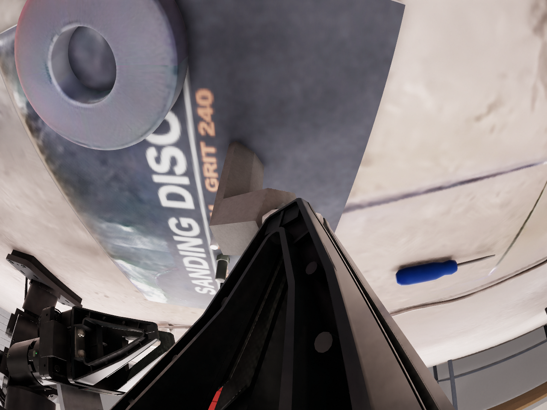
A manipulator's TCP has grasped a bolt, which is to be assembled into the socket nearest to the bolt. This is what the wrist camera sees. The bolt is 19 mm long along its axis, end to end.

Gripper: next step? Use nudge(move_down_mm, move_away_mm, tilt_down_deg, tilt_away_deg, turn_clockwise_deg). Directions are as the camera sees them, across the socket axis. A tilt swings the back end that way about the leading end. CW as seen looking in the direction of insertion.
nudge(-0.3, 6.6, -1, 1, 0)
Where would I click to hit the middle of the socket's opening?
[283, 222]
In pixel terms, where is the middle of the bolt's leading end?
[270, 225]
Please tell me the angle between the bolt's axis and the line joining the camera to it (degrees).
44
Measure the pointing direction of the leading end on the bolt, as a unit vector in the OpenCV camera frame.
[-0.70, 0.10, 0.71]
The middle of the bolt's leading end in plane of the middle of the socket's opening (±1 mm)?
yes
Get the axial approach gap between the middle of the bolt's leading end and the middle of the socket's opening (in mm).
0
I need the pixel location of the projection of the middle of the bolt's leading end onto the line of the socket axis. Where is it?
[284, 222]
